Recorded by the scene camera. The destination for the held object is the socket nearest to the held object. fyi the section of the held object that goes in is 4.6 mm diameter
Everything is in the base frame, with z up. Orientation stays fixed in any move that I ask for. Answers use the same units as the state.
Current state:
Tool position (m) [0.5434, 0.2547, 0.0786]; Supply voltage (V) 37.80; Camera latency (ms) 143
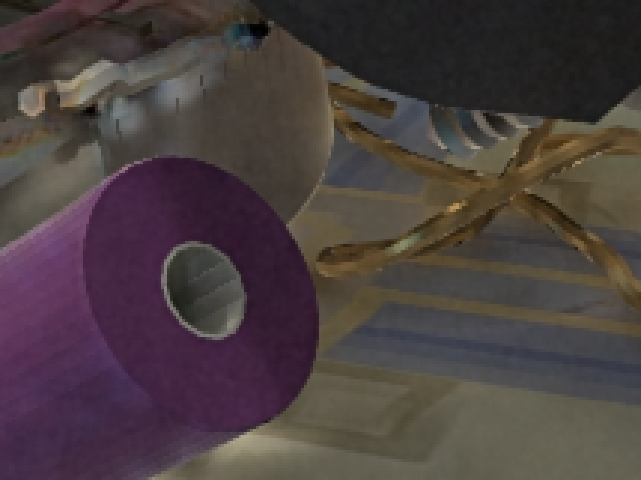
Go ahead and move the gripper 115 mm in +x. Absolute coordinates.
[0.6584, 0.2547, 0.0786]
